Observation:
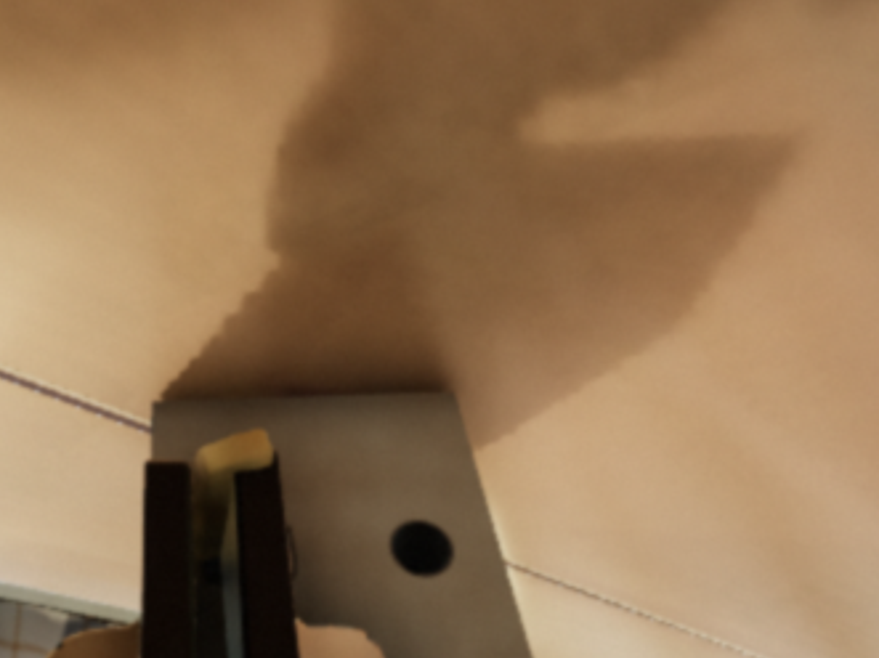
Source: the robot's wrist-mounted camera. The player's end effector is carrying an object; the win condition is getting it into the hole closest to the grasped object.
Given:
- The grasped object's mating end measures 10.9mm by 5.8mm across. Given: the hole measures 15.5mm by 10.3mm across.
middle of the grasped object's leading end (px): (218,547)
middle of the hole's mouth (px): (246,556)
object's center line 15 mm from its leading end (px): (227,496)
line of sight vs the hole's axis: 28 deg
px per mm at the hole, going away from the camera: 5.2
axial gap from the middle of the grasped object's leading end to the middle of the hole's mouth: 1.7 mm
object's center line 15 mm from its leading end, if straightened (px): (216,501)
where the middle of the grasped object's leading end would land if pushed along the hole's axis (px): (218,552)

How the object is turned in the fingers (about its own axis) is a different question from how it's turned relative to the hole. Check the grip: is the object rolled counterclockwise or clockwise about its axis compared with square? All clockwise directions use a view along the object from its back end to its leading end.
counterclockwise

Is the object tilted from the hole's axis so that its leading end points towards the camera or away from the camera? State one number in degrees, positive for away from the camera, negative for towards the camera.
-4

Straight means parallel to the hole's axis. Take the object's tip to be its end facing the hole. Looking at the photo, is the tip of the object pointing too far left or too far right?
It's pointing too far left.

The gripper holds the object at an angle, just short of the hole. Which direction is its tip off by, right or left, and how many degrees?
Left, 7 degrees

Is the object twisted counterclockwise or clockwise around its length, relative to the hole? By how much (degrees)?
18 deg counterclockwise

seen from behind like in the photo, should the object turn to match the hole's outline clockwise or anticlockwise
clockwise

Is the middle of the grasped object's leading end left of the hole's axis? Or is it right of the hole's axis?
left

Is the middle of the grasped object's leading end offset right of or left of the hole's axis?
left

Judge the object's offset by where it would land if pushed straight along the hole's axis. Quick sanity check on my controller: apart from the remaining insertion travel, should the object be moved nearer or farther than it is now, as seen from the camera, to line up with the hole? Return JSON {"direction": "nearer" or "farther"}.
{"direction": "nearer"}

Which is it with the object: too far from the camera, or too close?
Too far from the camera, 0.9 mm.
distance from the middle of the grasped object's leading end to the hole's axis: 5.0 mm
